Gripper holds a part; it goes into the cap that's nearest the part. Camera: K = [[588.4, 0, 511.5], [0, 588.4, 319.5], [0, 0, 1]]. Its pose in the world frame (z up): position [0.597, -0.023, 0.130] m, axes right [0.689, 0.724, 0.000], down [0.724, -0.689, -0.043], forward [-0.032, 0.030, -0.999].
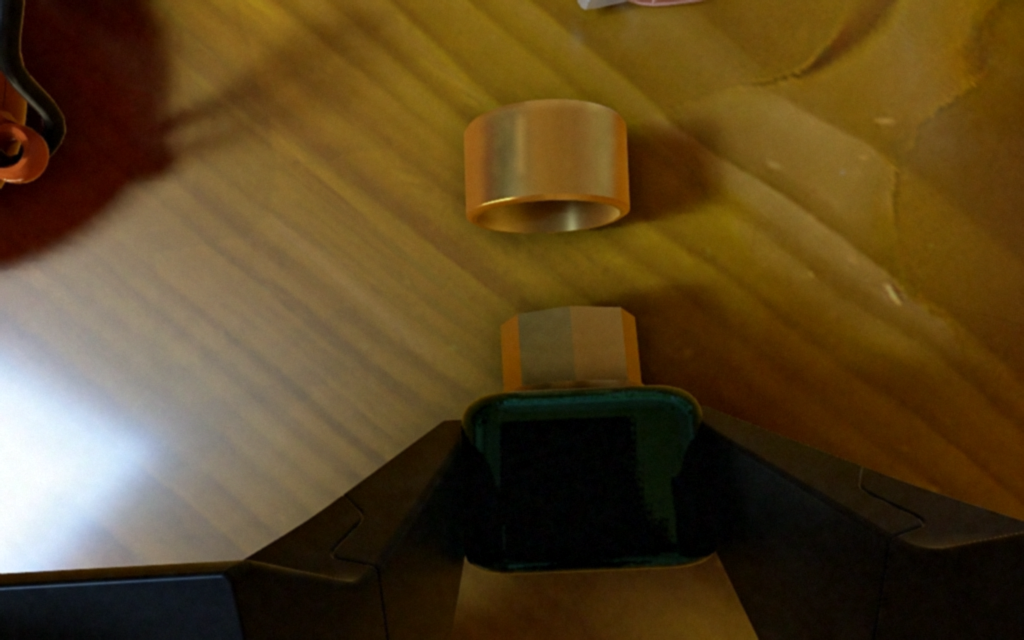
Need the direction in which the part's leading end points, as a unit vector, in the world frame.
[-0.74, 0.64, -0.20]
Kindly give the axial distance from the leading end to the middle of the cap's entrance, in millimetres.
19 mm
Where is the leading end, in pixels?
(567, 319)
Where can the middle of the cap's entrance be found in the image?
(547, 218)
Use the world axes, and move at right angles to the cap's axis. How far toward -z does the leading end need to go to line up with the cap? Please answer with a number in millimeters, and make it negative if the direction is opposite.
-3
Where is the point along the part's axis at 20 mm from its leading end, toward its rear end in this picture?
(574, 425)
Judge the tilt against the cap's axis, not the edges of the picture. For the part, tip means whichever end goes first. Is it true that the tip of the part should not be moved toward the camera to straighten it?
No
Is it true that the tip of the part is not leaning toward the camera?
Yes
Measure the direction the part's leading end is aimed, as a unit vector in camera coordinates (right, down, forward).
[-0.04, -0.97, 0.24]
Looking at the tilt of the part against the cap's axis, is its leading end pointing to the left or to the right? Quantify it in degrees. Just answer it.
Left, 1 degree
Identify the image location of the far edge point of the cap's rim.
(548, 232)
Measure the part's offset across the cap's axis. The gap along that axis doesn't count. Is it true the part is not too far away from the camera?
No
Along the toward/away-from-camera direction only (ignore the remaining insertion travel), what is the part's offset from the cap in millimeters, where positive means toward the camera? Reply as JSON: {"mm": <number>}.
{"mm": -3}
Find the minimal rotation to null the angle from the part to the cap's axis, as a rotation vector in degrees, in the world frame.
[7, 8, -1]
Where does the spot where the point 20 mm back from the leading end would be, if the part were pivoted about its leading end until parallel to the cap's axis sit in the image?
(571, 425)
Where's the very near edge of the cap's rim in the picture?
(545, 200)
